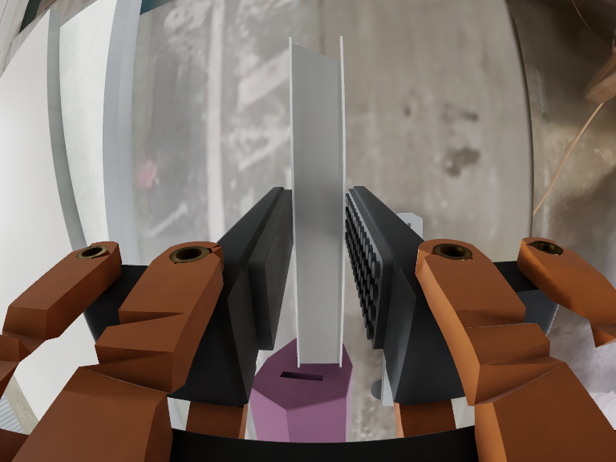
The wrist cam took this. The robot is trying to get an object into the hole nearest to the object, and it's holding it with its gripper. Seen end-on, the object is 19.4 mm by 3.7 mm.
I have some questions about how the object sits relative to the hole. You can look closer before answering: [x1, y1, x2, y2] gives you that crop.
[180, 120, 450, 390]
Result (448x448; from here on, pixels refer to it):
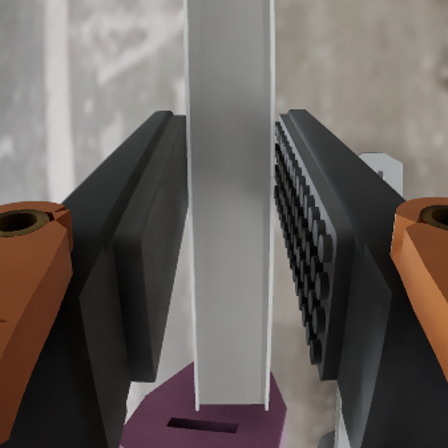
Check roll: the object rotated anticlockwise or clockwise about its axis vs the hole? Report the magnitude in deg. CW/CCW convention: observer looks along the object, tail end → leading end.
anticlockwise, 12°
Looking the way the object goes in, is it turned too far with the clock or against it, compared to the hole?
Against it
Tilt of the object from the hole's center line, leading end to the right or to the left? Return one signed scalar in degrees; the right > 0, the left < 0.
-2
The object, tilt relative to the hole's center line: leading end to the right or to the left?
left
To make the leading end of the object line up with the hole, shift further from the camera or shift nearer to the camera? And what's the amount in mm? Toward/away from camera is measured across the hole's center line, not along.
further, 6.3 mm
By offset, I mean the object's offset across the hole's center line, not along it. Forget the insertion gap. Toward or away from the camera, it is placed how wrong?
Too much toward the camera
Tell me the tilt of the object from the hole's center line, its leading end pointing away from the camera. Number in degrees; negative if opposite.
6
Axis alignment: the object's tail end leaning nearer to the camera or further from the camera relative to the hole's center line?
nearer
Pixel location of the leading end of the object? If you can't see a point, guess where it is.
x=232, y=406
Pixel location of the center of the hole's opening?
x=202, y=425
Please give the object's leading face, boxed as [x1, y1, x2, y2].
[196, 402, 268, 410]
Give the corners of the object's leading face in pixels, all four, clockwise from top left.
x=196, y=402, x=267, y=402, x=268, y=410, x=196, y=410
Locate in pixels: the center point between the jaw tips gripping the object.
x=230, y=160
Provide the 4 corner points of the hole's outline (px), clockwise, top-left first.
x=171, y=417, x=239, y=423, x=236, y=433, x=166, y=426
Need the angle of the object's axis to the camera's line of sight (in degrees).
52°
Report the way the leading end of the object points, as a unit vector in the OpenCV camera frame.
[0.02, 0.97, 0.23]
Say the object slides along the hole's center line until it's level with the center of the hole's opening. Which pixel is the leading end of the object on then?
x=233, y=436
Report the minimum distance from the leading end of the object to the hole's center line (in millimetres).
10.6 mm
